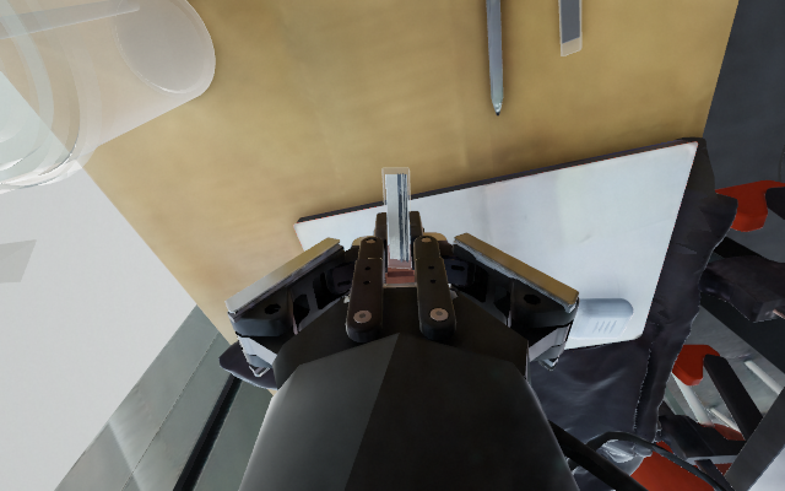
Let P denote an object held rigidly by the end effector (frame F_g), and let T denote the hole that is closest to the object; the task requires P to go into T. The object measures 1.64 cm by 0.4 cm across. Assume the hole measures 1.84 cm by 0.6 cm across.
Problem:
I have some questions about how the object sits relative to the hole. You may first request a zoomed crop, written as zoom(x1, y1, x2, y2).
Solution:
zoom(330, 160, 460, 290)
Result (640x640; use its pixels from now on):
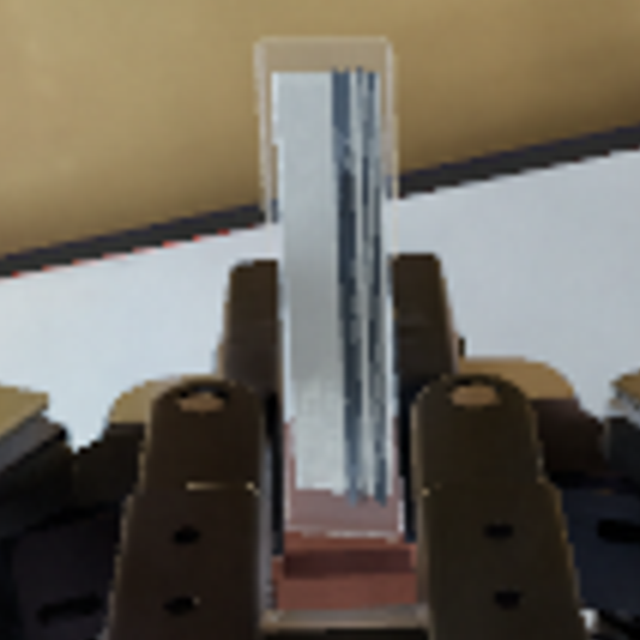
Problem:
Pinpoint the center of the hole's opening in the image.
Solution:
(347, 563)
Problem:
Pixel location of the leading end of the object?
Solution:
(344, 530)
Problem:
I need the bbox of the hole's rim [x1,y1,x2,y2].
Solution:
[281, 547, 414, 579]
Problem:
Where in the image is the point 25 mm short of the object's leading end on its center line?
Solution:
(337, 364)
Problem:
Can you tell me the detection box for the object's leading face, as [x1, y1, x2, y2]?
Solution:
[283, 519, 405, 541]
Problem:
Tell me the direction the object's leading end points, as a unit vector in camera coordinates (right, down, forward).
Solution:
[0.05, 0.90, 0.43]
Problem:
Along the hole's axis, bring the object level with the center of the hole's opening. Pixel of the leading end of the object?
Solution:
(345, 554)
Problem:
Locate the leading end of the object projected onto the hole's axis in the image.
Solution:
(346, 539)
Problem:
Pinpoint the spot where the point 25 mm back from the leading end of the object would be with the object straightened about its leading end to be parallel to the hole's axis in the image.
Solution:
(339, 375)
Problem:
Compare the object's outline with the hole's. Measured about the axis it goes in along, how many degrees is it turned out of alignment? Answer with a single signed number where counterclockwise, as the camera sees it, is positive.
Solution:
-12.5 degrees
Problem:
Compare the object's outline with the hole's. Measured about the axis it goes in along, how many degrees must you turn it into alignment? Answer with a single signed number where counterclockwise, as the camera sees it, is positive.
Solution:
+12.5 degrees
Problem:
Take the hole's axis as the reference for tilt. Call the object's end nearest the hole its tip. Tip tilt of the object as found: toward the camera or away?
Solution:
As found, the tip is tilted 7.2° toward the camera.
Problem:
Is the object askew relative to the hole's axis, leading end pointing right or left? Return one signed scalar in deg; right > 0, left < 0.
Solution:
0.4
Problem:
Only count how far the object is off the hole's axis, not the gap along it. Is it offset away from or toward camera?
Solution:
Away
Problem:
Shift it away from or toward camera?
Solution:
Toward
